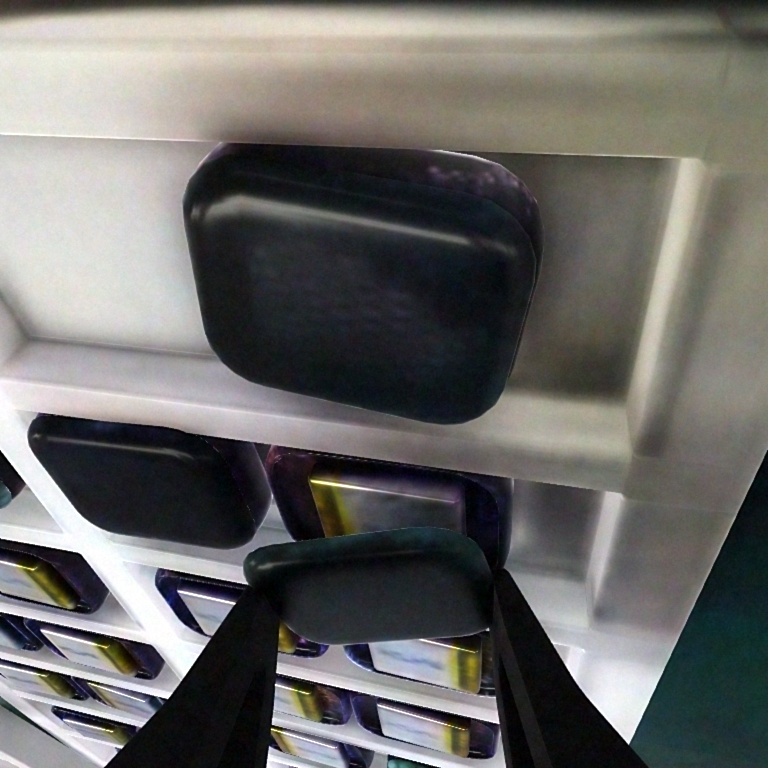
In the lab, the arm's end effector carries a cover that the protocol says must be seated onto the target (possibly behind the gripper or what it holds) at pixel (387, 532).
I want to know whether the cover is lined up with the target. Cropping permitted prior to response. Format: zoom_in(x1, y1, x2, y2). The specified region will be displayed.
zoom_in(130, 378, 520, 768)
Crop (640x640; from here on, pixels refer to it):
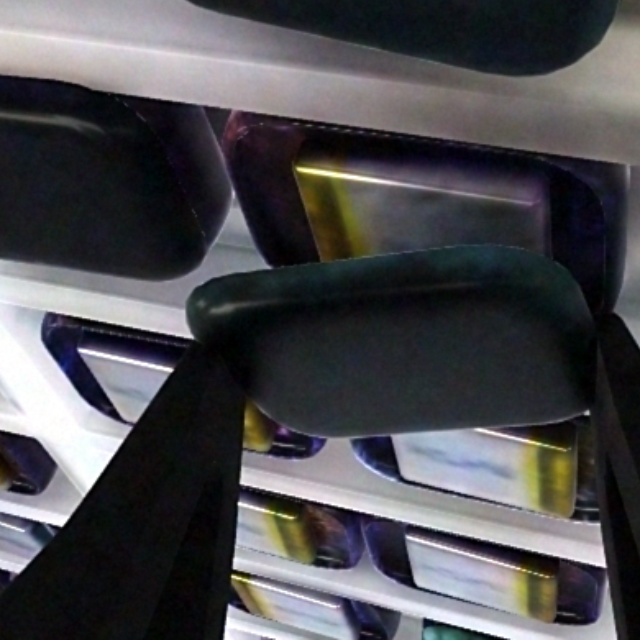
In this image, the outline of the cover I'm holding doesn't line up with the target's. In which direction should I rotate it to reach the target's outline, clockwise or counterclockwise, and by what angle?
Clockwise, 12°.
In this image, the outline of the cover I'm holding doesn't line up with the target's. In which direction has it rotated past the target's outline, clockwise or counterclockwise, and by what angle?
Counterclockwise, 12°.
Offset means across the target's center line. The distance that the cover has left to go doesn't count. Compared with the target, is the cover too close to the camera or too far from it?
Too far
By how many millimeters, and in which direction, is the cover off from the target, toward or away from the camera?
8 mm away from the camera
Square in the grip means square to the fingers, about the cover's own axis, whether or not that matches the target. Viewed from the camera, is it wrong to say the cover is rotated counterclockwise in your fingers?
No
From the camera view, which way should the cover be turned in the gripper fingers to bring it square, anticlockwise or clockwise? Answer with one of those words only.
clockwise
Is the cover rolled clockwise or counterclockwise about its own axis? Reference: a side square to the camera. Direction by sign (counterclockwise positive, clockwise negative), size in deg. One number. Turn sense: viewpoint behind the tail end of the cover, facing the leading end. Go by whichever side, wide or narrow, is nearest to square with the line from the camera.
21
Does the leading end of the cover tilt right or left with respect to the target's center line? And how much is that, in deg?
left, 10 deg
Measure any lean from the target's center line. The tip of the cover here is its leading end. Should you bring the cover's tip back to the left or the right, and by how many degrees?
The right, 10°
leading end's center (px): [402, 343]
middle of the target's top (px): [423, 253]
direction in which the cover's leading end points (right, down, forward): [0.06, -0.71, 0.70]
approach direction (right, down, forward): [0.24, -0.68, 0.69]
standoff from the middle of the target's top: 7 mm
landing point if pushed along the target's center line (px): [417, 289]
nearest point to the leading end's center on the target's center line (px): [407, 308]
